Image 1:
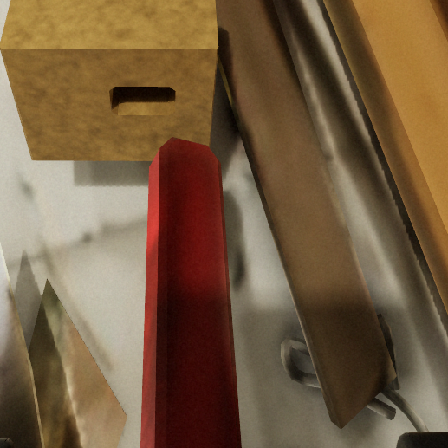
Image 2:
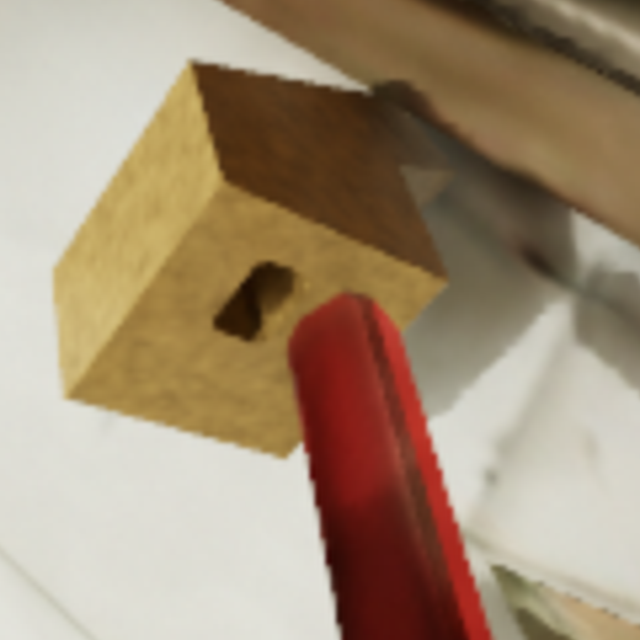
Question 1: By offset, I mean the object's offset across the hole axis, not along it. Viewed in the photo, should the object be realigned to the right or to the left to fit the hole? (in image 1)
Left
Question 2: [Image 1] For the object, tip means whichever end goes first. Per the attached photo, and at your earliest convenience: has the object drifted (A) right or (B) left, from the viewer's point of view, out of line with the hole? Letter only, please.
A
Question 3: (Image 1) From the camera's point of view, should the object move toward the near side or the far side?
Toward the near side.
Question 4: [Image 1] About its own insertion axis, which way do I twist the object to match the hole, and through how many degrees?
Counterclockwise, through 20 degrees.
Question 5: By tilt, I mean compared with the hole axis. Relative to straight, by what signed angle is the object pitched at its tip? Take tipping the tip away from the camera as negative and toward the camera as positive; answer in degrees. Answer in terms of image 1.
-5°
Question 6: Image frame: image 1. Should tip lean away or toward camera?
toward
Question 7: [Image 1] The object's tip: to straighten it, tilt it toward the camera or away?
Toward, by 5°.
